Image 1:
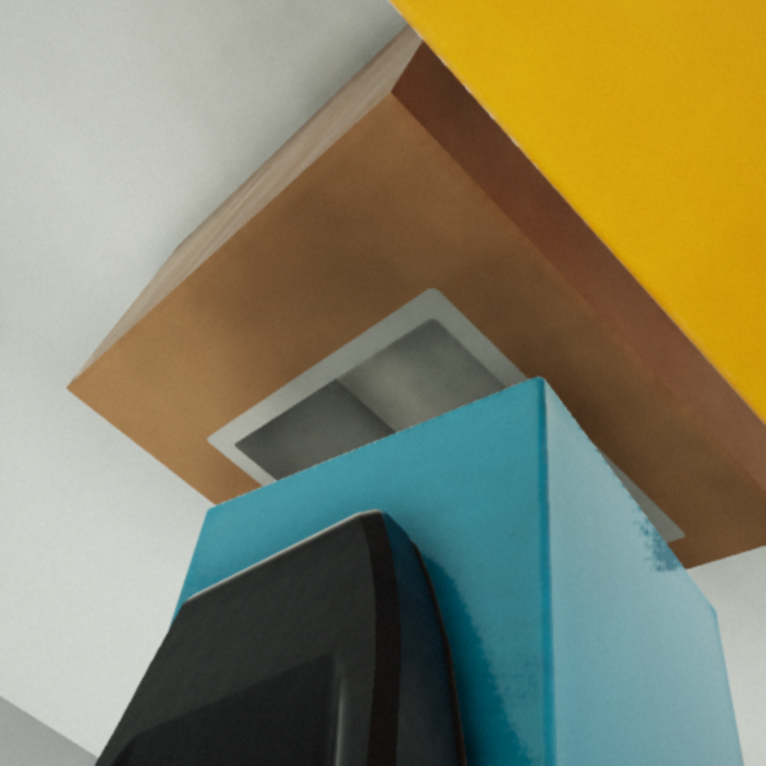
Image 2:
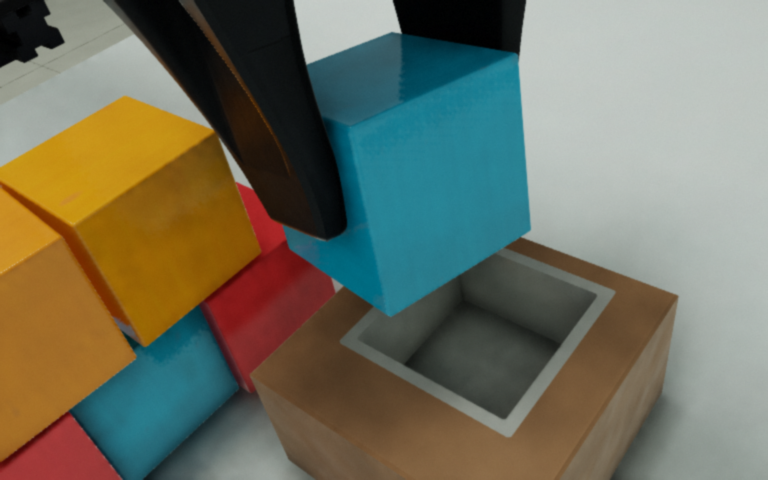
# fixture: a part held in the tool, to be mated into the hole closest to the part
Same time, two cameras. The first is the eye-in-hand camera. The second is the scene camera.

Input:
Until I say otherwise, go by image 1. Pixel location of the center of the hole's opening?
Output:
(431, 484)
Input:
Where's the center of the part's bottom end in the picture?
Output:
(464, 558)
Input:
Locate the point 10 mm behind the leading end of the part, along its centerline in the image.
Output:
(459, 642)
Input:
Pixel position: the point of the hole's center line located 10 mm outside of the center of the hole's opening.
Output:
(412, 543)
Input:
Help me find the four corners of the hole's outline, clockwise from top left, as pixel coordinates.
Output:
(232, 444), (433, 316), (652, 529), (430, 605)
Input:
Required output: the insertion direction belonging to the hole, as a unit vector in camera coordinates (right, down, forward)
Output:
[0.28, -0.66, 0.70]
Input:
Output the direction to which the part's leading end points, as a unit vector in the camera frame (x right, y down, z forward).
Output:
[0.11, -0.68, 0.73]
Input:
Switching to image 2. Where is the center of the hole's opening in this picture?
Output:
(476, 316)
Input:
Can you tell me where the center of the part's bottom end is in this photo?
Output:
(406, 241)
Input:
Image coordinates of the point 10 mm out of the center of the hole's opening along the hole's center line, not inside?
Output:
(473, 286)
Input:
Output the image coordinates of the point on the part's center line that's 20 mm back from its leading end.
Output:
(391, 160)
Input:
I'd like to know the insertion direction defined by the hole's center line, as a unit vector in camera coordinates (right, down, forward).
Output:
[0.16, 0.74, 0.65]
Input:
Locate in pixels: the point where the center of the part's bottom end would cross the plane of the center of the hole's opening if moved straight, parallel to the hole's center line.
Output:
(417, 301)
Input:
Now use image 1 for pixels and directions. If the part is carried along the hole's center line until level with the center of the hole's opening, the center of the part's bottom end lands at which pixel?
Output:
(499, 428)
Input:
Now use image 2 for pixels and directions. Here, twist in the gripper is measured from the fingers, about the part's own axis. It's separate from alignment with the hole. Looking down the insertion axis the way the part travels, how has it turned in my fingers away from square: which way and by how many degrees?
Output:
Clockwise, 2 degrees
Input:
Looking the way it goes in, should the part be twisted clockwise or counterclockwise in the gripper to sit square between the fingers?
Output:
It should be twisted counterclockwise in the gripper.
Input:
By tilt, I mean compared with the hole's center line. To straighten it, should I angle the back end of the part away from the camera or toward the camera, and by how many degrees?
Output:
Toward the camera, 10 degrees
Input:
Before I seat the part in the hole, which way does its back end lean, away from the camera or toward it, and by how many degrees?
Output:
Away from the camera, by 10 degrees.
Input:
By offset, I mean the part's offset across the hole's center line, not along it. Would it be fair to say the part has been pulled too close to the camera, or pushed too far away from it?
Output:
pushed
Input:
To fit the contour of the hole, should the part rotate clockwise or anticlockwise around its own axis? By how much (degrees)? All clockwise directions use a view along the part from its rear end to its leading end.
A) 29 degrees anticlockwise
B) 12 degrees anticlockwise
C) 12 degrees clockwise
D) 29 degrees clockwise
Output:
B
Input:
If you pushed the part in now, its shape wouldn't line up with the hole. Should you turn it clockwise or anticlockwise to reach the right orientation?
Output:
Turn it anticlockwise.
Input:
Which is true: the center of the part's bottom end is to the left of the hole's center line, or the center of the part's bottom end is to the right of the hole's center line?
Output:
Left
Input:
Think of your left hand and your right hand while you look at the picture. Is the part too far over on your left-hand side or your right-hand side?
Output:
It's too far over on the left-hand side.
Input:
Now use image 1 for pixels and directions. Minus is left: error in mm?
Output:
6.2 mm
